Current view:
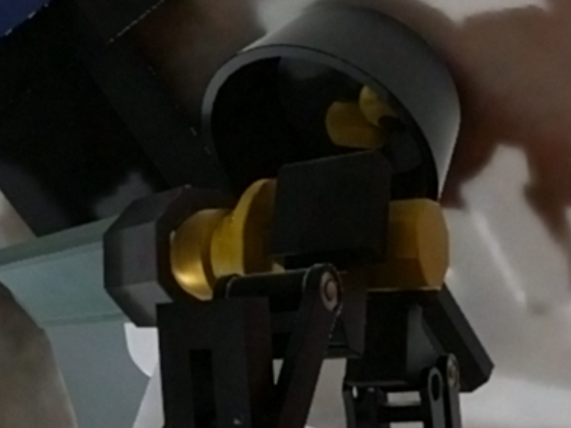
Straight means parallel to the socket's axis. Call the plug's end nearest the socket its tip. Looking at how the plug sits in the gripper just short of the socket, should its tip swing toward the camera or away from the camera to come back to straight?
Its tip should swing 12° away from the camera.
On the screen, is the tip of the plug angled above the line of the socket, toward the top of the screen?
Yes
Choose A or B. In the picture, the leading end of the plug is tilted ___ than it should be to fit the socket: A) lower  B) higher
B
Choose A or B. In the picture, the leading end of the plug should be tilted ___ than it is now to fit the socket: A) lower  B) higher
A
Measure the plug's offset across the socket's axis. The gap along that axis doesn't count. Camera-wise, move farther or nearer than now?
Farther
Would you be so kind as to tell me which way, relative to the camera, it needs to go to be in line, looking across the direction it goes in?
Away from the camera
